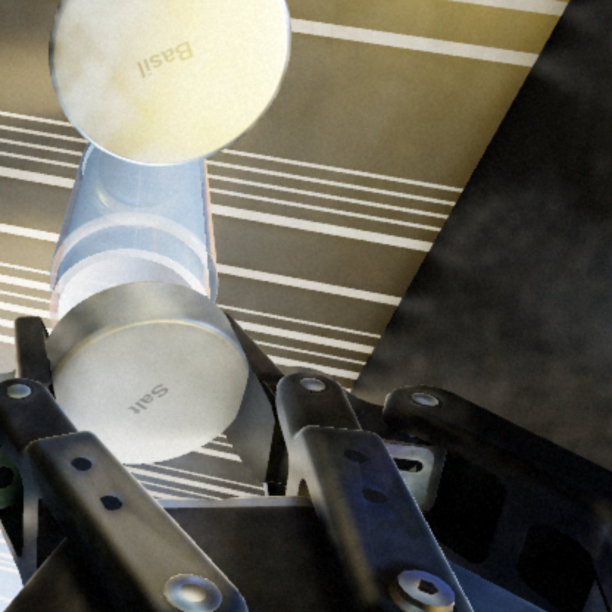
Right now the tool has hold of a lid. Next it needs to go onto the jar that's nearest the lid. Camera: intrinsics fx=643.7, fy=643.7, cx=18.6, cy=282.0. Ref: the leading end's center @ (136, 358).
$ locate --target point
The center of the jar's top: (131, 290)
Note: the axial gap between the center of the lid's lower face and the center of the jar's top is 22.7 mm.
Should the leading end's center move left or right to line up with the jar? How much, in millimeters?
2.6 mm left
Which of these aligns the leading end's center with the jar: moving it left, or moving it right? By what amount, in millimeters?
2.6 mm left
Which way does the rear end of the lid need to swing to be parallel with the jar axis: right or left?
left
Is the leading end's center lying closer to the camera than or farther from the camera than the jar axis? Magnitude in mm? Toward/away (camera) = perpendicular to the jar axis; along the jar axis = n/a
2.9 mm farther
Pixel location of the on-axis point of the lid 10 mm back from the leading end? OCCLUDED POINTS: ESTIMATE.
(145, 388)
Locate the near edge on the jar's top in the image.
(136, 219)
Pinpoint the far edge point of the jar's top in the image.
(126, 352)
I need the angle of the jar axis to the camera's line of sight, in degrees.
35
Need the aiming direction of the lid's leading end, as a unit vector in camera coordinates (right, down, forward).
[-0.04, -0.57, 0.82]
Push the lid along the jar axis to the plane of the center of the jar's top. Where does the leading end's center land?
(140, 300)
